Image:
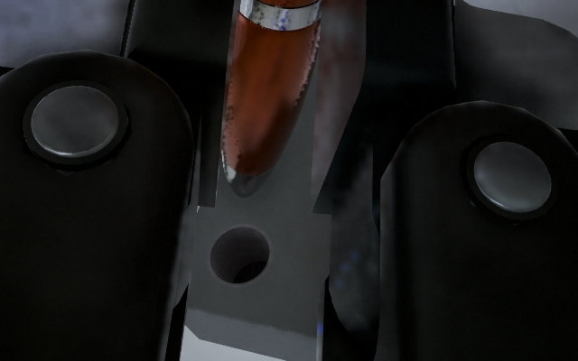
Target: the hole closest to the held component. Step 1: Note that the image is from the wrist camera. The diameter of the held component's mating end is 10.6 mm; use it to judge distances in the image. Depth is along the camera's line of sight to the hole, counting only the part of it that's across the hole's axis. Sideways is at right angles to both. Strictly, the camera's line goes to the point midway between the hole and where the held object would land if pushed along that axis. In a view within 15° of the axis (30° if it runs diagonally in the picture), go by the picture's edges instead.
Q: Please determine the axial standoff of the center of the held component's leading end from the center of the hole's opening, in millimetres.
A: 9 mm
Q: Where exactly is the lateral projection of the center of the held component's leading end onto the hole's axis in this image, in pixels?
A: (228, 235)
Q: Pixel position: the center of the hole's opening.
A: (239, 254)
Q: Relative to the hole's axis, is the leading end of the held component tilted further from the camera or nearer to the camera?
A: further
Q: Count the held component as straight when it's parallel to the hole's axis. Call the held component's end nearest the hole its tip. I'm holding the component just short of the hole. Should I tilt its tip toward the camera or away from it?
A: Toward the camera.
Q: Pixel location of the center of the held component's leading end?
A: (243, 189)
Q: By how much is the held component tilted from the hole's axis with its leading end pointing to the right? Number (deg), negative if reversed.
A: -15
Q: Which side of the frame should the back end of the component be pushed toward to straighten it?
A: Left
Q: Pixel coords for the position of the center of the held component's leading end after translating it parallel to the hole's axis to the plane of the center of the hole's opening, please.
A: (253, 210)
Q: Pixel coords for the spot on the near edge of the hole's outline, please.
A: (252, 279)
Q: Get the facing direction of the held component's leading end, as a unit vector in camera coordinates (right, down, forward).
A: [-0.15, 0.46, 0.88]
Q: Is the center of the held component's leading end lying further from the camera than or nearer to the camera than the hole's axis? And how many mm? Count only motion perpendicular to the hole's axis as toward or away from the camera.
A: further, 7 mm
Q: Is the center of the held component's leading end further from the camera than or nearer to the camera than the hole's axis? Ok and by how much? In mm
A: further, 7 mm
